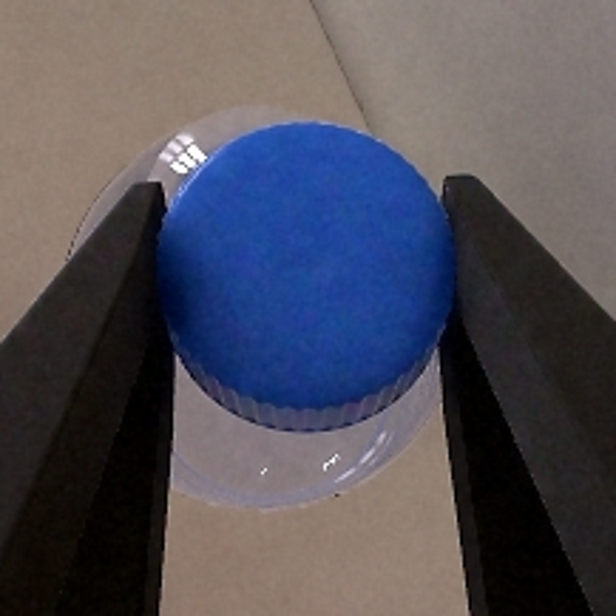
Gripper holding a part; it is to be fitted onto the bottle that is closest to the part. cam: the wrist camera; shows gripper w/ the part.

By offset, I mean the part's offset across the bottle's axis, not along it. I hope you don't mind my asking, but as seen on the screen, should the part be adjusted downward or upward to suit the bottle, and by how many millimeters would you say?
Upward, 11 mm

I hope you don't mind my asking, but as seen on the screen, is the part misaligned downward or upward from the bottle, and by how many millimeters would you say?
Downward, 11 mm

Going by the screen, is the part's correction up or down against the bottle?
The correction is up on the screen.

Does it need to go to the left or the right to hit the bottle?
left

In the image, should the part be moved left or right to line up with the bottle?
Left

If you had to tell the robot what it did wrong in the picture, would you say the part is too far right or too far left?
I'd say it's too far right.

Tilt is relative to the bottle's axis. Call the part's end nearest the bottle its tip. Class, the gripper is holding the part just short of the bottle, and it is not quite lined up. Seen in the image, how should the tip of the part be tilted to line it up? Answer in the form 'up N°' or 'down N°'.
up 3°

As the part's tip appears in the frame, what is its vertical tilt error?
Tip tilted down
